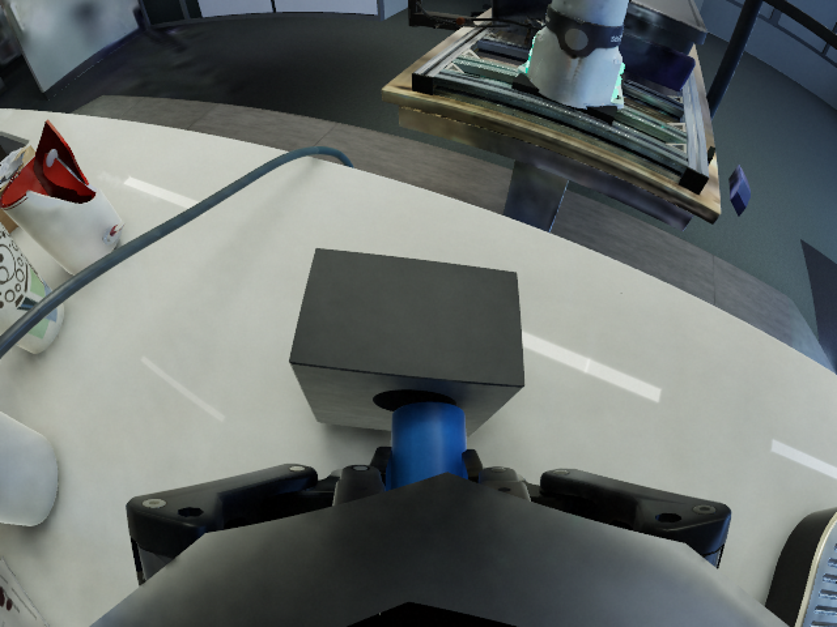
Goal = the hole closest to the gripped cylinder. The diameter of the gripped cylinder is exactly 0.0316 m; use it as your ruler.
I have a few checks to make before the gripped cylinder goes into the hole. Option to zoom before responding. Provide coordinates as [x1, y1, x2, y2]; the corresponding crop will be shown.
[340, 330, 520, 510]
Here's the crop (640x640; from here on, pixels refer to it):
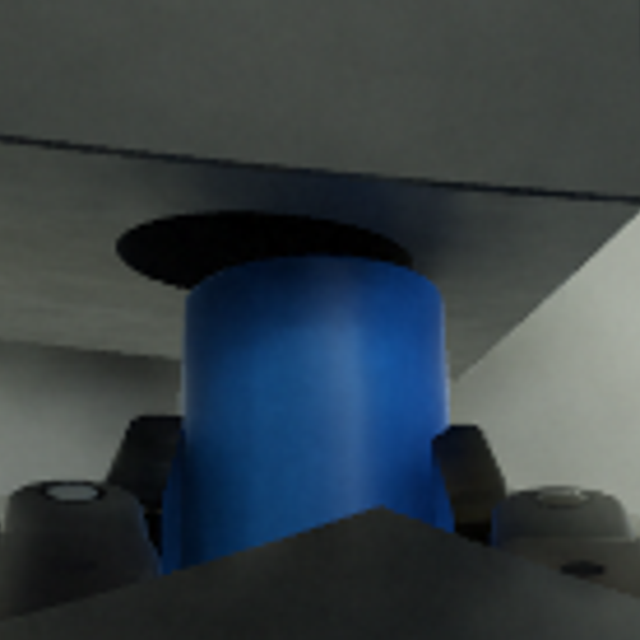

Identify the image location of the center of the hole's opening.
x=263, y=261

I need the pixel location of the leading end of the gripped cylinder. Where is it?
x=313, y=303

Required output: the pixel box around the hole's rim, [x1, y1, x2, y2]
[116, 211, 412, 301]

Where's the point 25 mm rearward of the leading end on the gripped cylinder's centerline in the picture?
x=315, y=504

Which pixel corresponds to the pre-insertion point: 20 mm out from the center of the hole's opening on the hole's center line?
x=252, y=423

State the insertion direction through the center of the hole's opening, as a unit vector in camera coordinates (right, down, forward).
[0.06, -0.86, 0.50]

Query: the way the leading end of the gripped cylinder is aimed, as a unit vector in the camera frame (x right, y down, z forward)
[0.00, -0.81, 0.59]

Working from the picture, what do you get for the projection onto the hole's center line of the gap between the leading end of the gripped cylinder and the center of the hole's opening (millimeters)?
5 mm

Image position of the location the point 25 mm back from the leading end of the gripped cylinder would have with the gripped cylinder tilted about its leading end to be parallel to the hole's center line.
x=301, y=507

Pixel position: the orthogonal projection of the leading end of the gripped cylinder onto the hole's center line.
x=261, y=296

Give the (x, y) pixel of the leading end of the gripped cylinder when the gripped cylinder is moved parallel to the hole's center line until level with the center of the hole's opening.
x=315, y=267

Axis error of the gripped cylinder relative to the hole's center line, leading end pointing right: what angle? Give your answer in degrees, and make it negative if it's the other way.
-3

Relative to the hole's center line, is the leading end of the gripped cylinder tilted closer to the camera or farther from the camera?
Farther

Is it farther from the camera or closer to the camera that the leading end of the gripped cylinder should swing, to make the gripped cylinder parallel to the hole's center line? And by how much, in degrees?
Closer, 6 deg

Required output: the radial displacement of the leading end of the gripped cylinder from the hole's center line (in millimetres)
6 mm
